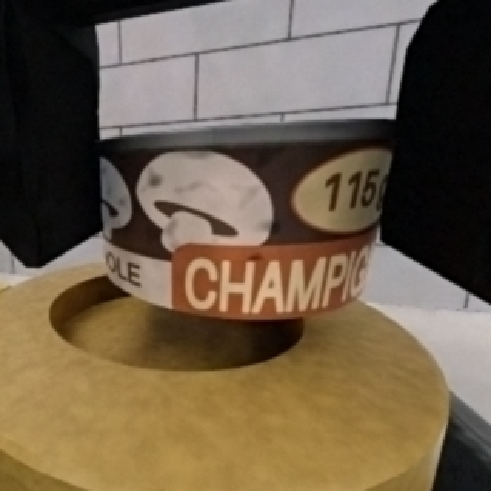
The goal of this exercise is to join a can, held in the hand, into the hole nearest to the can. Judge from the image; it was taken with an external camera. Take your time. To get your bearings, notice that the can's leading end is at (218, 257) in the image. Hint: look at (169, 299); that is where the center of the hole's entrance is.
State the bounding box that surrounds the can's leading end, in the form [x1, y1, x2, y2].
[104, 229, 365, 321]

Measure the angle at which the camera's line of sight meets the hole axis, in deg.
69 deg

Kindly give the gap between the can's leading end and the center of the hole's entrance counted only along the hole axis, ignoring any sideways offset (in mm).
11.5 mm

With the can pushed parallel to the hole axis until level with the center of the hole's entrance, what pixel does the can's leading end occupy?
(216, 296)

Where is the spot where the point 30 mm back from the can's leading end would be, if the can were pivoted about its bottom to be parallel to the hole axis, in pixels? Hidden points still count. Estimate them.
(224, 143)

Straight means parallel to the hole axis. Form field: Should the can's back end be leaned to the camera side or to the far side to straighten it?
The back end should be leaned 7° to the far side.

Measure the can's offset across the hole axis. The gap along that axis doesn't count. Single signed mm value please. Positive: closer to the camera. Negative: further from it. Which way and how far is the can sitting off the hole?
-4.2

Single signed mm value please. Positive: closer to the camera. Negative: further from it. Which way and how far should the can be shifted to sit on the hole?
4.2

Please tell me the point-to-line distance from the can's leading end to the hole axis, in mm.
13.7 mm
